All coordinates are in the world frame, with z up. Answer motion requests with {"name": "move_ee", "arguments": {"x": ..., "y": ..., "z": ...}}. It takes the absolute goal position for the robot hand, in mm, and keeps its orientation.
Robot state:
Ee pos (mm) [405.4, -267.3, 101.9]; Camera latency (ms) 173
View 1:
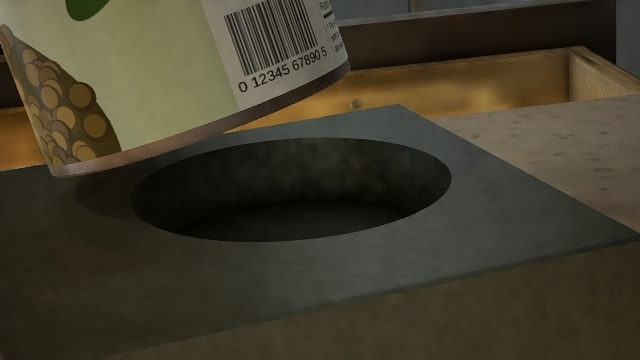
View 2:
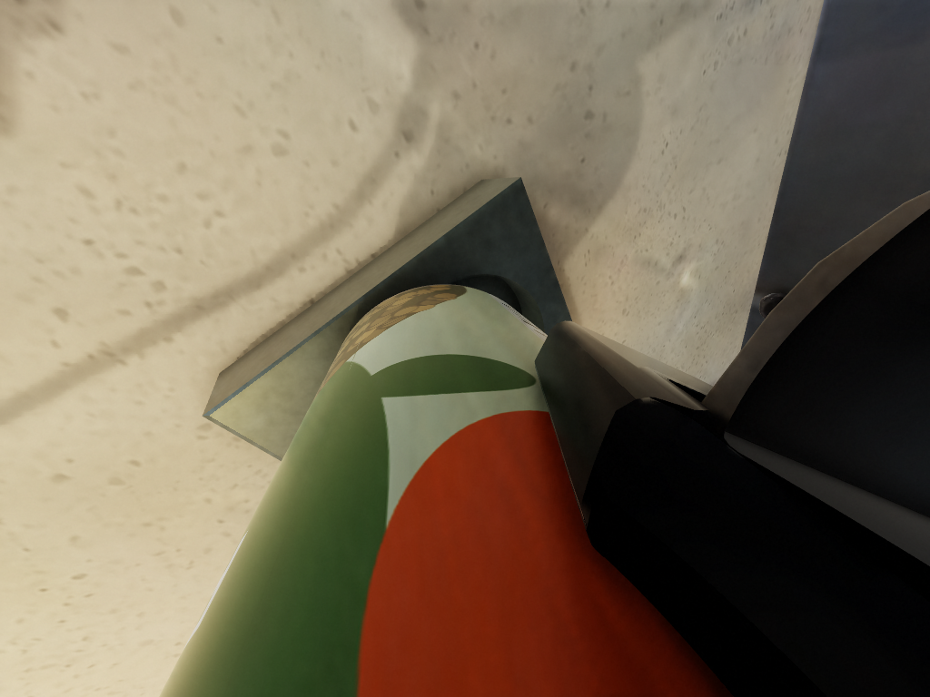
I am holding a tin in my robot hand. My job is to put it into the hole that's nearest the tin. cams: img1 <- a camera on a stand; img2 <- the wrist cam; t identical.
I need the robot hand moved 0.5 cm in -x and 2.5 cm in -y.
{"name": "move_ee", "arguments": {"x": 400.4, "y": -292.3, "z": 101.9}}

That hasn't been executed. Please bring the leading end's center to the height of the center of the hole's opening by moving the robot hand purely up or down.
{"name": "move_ee", "arguments": {"x": 405.4, "y": -267.3, "z": 86.6}}
